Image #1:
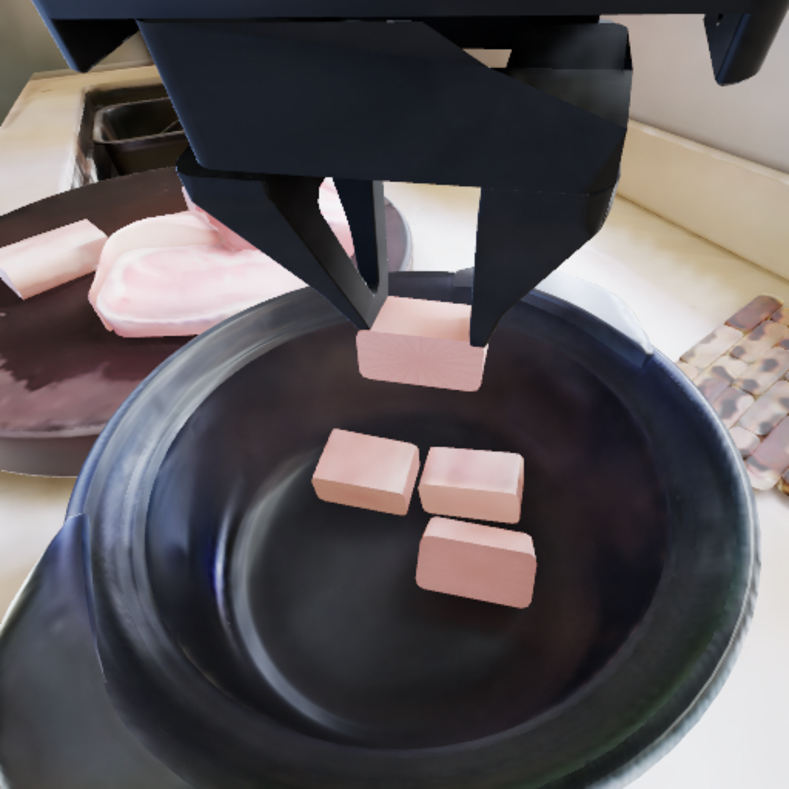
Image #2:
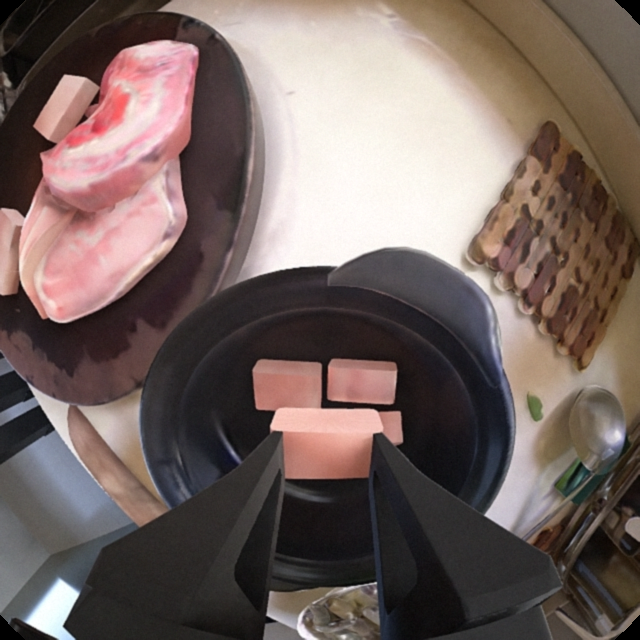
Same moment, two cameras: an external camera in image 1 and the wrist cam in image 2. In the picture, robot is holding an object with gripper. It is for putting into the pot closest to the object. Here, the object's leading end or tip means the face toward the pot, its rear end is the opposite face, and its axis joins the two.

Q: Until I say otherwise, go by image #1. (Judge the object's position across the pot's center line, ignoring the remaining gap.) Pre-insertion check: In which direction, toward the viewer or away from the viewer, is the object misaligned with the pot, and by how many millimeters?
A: Away from the viewer, 26 mm
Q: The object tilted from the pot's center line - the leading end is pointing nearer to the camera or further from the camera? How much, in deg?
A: 1.0 degrees nearer
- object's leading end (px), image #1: (424, 365)
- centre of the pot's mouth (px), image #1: (395, 425)
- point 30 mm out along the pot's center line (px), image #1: (391, 345)
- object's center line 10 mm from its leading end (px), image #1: (424, 341)
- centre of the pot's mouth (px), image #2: (320, 481)
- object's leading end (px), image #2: (326, 431)
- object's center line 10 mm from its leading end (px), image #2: (326, 443)
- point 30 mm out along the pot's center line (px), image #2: (317, 530)
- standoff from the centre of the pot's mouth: 1 mm
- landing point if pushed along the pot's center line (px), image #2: (327, 430)
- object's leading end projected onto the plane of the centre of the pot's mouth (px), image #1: (424, 367)
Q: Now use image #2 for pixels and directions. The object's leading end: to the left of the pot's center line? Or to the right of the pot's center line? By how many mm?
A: 2 mm right
